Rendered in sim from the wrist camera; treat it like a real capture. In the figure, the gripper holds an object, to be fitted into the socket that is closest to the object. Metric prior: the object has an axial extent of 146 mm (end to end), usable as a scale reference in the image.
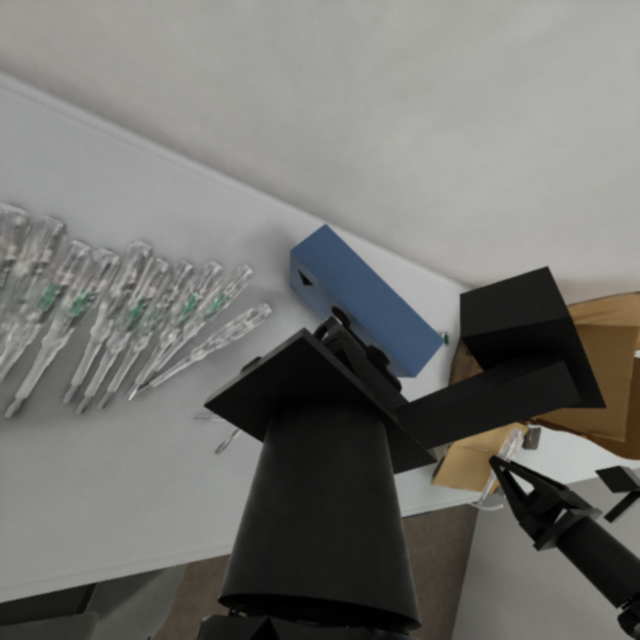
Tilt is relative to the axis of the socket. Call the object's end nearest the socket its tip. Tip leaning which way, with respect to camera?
Toward the camera.
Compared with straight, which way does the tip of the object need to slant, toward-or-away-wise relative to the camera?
Away from the camera
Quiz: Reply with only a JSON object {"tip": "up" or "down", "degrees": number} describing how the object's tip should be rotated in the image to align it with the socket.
{"tip": "down", "degrees": 4}
